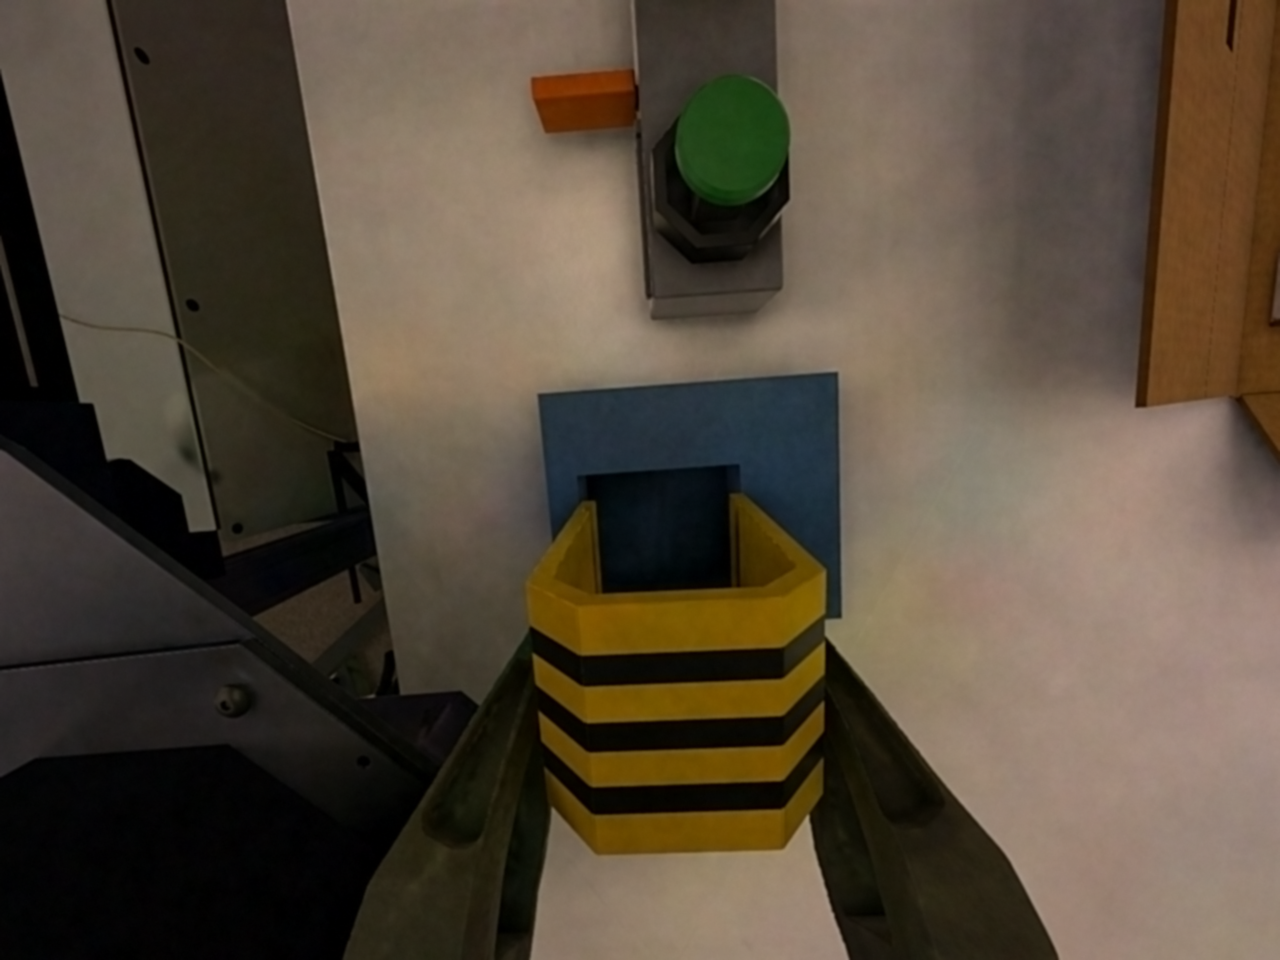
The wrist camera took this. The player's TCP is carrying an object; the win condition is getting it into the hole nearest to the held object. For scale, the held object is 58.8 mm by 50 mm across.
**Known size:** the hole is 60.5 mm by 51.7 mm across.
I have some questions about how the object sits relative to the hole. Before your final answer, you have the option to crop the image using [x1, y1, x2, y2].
[440, 400, 860, 820]
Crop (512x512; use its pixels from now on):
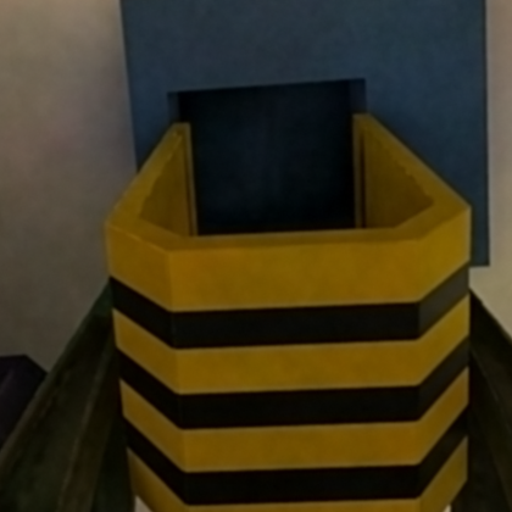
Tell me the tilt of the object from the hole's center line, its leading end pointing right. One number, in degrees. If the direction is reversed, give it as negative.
+1.3
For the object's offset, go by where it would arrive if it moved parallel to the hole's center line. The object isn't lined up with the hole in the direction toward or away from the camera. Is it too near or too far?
Too far
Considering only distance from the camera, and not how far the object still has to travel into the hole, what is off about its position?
It is too far from the camera
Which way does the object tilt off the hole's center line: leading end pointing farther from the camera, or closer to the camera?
closer
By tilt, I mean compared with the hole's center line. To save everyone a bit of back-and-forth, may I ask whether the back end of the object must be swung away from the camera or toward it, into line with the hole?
Toward
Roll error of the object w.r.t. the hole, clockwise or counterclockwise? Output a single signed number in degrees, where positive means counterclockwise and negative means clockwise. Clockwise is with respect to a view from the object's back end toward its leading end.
-1.0
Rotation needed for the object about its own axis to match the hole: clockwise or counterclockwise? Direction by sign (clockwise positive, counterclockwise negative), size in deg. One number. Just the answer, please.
-1.0
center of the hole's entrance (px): (271, 167)
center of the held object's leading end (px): (274, 198)
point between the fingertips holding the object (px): (279, 238)
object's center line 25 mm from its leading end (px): (278, 231)
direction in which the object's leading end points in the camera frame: [0.02, -0.16, 0.99]
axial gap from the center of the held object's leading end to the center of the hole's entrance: 2.9 mm
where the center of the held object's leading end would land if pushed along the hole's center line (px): (274, 195)
